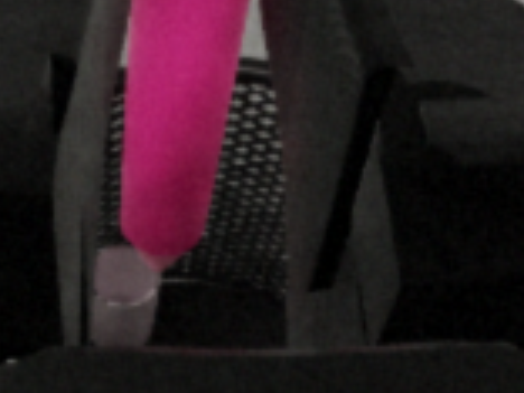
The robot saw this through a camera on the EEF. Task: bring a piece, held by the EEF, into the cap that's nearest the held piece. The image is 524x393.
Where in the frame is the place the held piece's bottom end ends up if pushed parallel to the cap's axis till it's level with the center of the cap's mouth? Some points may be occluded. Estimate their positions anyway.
(152, 295)
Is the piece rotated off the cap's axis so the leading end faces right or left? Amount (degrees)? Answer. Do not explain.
1° right
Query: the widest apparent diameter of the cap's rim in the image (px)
66
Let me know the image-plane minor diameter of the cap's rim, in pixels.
56
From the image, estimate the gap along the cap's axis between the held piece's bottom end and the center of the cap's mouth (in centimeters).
1.76
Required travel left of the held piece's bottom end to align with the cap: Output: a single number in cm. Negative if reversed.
0.67
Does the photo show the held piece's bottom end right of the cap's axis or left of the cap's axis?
right
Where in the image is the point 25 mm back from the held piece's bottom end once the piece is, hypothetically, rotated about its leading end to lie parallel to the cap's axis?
(165, 214)
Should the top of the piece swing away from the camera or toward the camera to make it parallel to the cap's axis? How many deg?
0°
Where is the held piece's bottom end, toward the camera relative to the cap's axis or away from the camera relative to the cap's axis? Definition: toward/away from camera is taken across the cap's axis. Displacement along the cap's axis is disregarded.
toward
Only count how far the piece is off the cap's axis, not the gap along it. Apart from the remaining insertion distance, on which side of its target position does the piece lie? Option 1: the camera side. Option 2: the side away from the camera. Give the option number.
1
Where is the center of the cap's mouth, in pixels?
(123, 275)
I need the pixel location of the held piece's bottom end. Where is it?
(157, 265)
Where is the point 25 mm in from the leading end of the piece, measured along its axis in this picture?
(163, 215)
